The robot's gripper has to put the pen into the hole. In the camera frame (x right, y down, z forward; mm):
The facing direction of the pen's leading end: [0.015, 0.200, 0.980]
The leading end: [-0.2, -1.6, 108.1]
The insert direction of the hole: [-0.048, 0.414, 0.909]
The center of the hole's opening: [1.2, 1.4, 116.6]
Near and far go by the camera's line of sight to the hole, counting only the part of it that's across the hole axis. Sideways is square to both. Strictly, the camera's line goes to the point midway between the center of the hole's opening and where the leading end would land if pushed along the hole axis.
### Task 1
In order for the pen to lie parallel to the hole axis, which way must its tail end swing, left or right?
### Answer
right
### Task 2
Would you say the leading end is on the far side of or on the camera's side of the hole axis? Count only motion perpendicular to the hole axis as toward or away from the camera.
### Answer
camera's side
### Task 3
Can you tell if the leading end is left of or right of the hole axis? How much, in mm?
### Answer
left, 1.7 mm
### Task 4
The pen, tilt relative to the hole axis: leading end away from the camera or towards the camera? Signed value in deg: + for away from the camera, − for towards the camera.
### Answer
13
